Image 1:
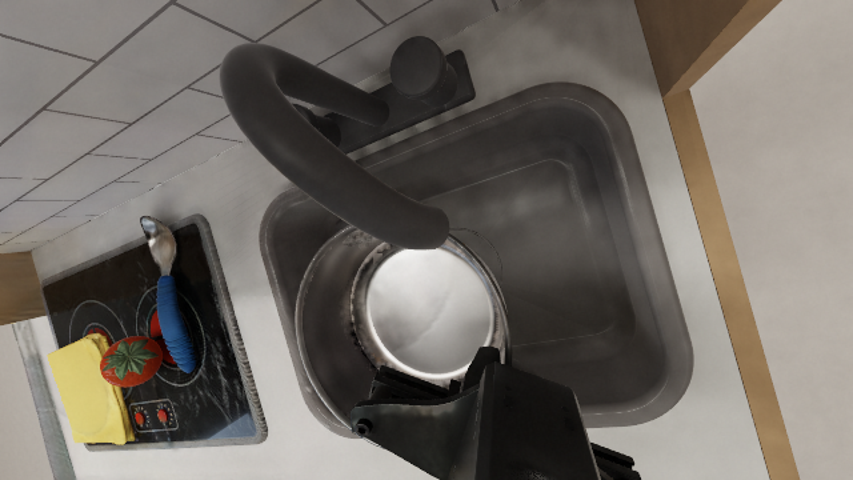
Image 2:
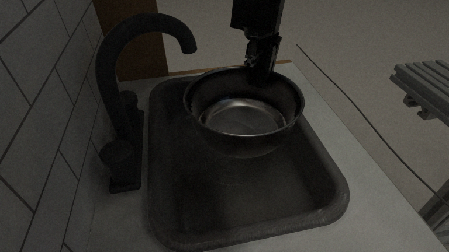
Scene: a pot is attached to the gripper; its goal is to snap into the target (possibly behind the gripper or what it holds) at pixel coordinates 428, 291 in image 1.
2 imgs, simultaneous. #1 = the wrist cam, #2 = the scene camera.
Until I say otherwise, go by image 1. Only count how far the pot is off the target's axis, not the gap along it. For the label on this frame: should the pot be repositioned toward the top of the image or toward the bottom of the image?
Top
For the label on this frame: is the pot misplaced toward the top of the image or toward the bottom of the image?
Bottom
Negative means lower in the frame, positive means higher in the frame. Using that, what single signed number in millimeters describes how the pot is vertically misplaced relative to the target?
-12.6 mm
